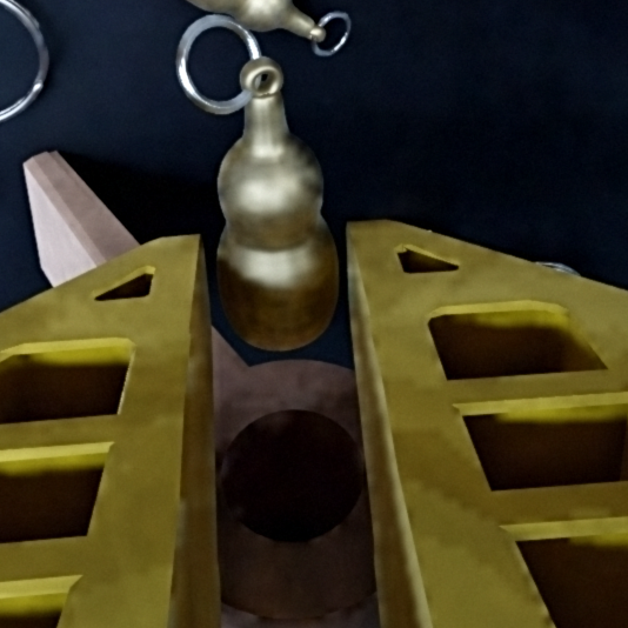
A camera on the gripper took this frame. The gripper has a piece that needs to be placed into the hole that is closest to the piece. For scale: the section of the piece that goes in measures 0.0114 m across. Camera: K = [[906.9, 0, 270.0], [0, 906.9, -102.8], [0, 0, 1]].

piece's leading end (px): (281, 314)
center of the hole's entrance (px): (292, 470)
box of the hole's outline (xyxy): [220, 409, 363, 541]
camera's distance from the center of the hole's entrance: 11.4 cm
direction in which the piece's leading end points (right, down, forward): [0.07, 0.95, 0.30]
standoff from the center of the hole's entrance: 23 mm
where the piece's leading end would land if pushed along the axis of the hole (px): (294, 493)
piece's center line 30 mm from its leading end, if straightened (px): (261, 32)
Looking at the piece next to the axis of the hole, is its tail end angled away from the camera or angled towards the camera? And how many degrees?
away, 0.9°
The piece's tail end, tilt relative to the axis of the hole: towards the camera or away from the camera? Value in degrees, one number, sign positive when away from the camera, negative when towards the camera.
+0.9
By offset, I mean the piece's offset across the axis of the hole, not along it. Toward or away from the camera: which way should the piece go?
Away from the camera
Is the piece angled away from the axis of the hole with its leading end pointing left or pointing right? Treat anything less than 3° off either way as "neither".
neither
